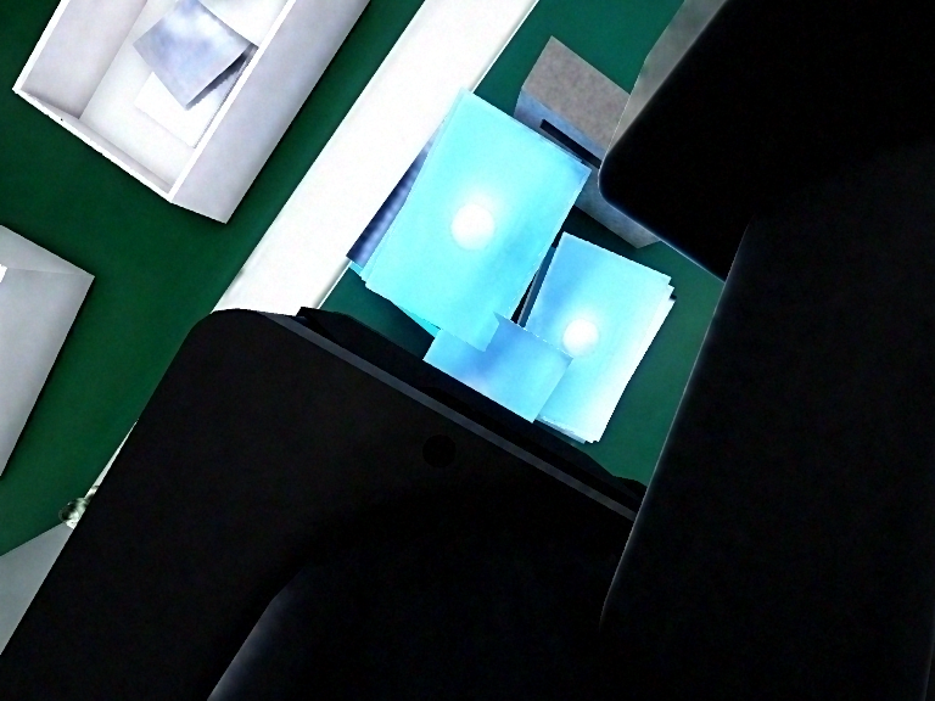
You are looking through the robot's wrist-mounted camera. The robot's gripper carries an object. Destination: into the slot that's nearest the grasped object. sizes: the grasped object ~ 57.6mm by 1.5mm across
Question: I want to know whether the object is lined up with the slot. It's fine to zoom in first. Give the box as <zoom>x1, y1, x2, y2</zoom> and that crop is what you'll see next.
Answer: <zoom>340, 40, 800, 500</zoom>
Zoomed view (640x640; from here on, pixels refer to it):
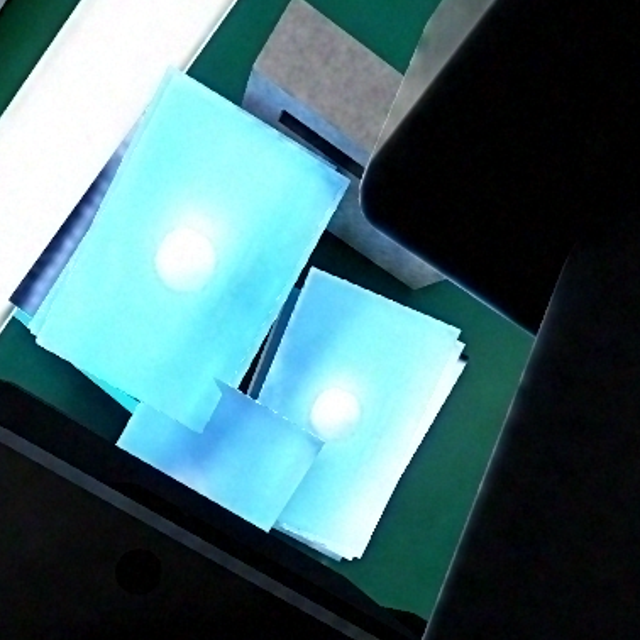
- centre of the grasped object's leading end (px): x=249, y=396
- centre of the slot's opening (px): x=365, y=176
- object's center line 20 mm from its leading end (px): x=216, y=450
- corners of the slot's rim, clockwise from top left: x=282, y=108, x=453, y=231, x=441, y=237, x=276, y=120
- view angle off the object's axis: 88°
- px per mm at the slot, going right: 3.4
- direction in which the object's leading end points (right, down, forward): [0.50, -0.86, -0.12]
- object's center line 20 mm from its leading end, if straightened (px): x=215, y=450
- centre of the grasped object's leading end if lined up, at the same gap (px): x=233, y=386
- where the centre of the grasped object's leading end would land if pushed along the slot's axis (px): x=380, y=188

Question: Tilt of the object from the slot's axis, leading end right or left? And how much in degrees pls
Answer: 1° left

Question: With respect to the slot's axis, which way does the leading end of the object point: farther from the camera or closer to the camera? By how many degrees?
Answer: 2° closer

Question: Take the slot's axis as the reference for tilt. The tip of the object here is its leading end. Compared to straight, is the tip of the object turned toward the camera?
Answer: Yes

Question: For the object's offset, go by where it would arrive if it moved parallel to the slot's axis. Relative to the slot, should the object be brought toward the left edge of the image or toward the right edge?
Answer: It should be brought toward the left edge.

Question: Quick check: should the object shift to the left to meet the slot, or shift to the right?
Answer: It should shift to the left.
